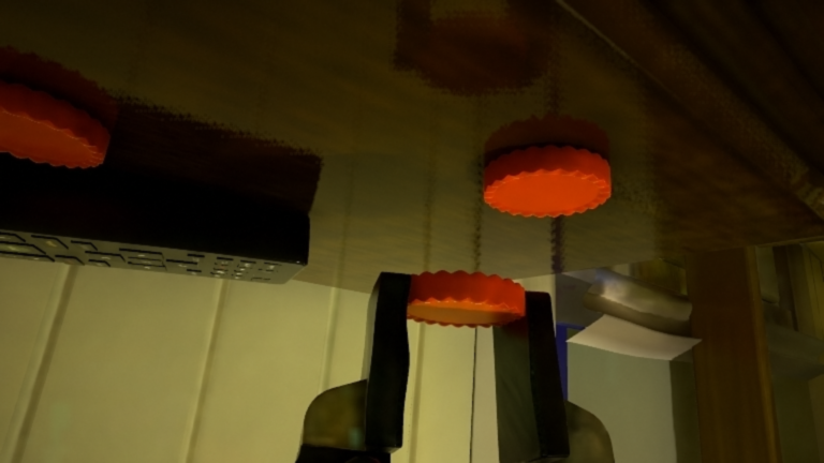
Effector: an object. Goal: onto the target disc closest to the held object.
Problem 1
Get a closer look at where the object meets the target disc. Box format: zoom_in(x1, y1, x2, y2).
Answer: zoom_in(260, 0, 680, 420)
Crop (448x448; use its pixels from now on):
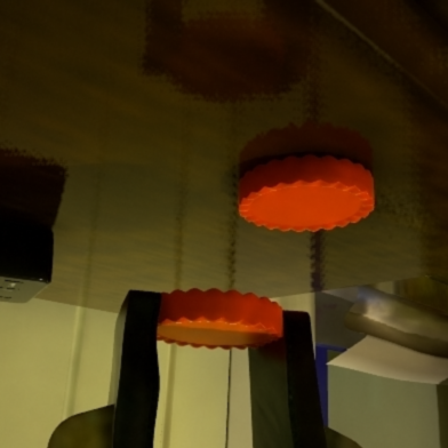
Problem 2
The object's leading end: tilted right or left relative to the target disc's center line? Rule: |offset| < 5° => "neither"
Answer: neither
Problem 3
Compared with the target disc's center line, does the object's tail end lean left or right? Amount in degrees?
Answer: 1° right
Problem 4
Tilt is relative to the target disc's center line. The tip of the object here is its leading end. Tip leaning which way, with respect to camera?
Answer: Away from the camera.
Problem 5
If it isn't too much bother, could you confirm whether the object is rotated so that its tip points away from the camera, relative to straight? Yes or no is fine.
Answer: Yes
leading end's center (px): [212, 307]
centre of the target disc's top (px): [303, 210]
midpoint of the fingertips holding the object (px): [209, 315]
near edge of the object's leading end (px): [206, 287]
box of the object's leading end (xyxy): [145, 287, 282, 323]
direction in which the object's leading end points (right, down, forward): [0.07, -0.93, 0.37]
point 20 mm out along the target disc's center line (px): [304, 290]
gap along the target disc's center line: 25 mm
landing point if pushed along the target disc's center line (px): [217, 208]
